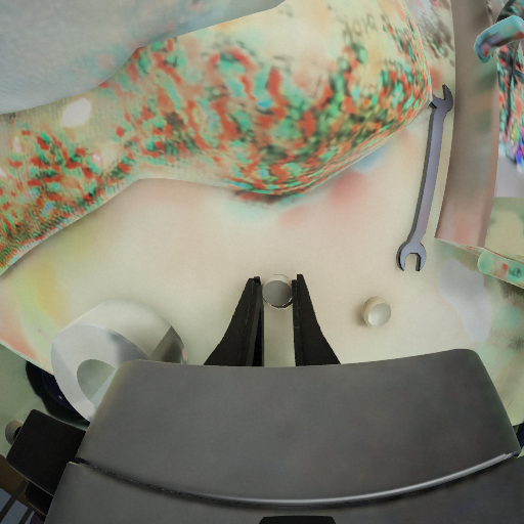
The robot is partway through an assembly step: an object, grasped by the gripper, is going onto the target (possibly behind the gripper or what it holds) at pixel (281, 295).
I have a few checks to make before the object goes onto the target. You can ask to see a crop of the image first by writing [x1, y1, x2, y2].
[230, 230, 340, 340]
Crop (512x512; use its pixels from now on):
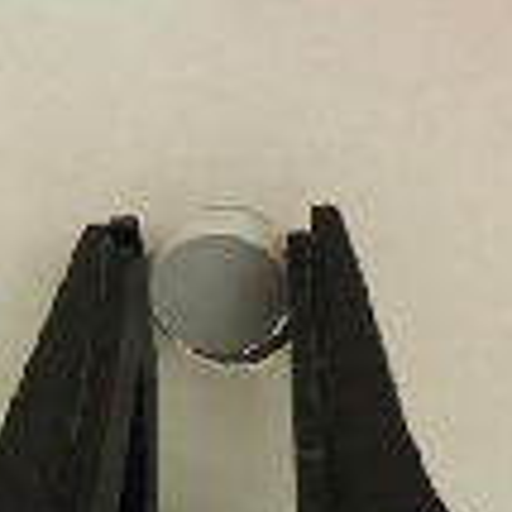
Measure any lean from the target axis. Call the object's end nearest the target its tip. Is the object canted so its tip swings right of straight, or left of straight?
Right
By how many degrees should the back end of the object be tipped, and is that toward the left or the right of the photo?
9.1°, toward the right.
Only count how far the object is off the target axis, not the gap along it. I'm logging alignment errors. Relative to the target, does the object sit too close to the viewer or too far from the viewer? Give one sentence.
It sits too close to the viewer.
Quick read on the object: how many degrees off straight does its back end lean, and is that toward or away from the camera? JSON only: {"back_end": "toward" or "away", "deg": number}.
{"back_end": "away", "deg": 11.0}
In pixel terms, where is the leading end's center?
(220, 273)
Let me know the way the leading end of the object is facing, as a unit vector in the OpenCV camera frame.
[0.09, -0.40, 0.91]
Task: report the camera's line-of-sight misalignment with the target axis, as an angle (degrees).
18.6°
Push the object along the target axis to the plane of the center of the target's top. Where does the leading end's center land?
(218, 262)
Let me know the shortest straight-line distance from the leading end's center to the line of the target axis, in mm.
5.4 mm
